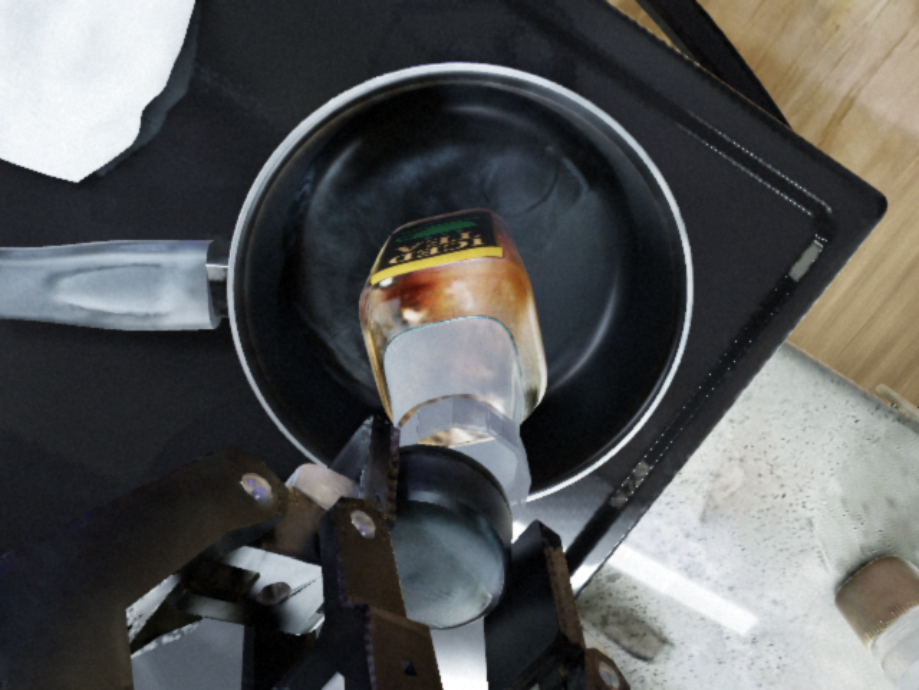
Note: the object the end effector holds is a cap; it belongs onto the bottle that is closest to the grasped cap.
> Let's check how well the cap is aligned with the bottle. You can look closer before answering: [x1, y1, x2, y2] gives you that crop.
[230, 320, 600, 690]
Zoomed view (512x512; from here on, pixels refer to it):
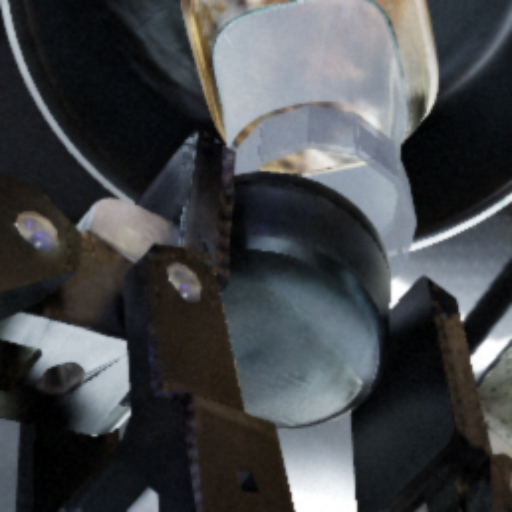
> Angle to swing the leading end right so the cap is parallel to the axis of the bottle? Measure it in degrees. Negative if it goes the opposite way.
-5
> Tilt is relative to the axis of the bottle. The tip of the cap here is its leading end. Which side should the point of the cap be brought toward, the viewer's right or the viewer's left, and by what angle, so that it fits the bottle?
The viewer's left, 5°
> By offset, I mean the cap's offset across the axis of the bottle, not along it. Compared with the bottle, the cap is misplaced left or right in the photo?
Left
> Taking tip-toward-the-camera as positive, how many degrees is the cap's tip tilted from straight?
6 degrees
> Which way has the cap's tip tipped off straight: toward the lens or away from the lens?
Toward the lens, by 6°.
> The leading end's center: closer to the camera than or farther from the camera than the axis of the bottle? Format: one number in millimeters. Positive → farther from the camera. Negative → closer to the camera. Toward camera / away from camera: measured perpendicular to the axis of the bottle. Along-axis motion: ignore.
3.8
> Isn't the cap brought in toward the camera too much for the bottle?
No
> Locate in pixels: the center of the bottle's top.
[317, 230]
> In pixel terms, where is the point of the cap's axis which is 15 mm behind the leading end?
[269, 326]
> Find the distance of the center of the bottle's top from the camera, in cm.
17.5 cm
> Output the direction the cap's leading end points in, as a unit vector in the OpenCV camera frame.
[0.08, -0.44, 0.89]
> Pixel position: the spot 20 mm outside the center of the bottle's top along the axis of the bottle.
[318, 299]
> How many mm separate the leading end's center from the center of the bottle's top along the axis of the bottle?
5.0 mm
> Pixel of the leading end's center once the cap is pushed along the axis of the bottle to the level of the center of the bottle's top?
[281, 248]
